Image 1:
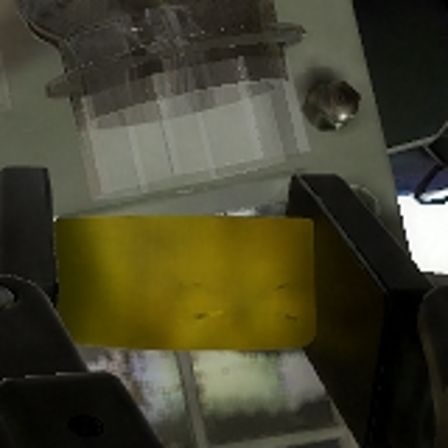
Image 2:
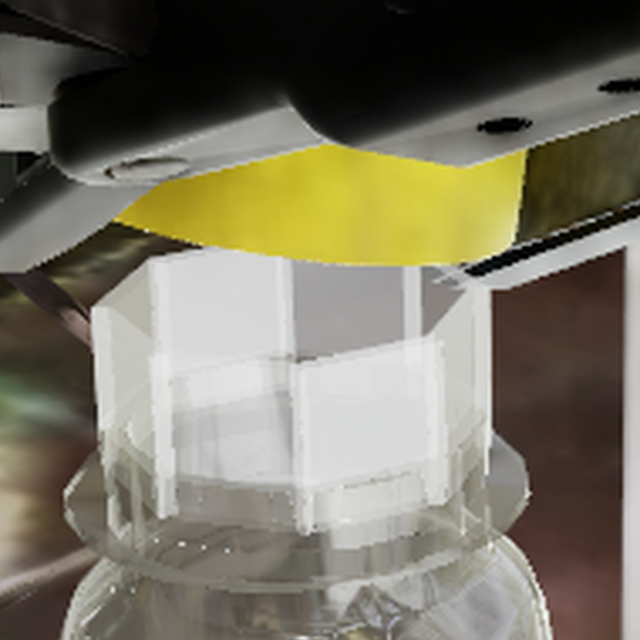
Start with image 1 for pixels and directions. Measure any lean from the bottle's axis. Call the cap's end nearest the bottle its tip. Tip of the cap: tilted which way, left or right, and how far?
11° to the right
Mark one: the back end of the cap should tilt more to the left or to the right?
right
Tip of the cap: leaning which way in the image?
Right
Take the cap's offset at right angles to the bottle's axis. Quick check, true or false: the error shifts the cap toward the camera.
False
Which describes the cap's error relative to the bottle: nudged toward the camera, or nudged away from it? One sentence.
It's nudged away from the camera.
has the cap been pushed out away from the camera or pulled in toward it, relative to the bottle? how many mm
pushed out away from the camera, 4.9 mm
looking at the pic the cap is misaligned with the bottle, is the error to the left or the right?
to the left
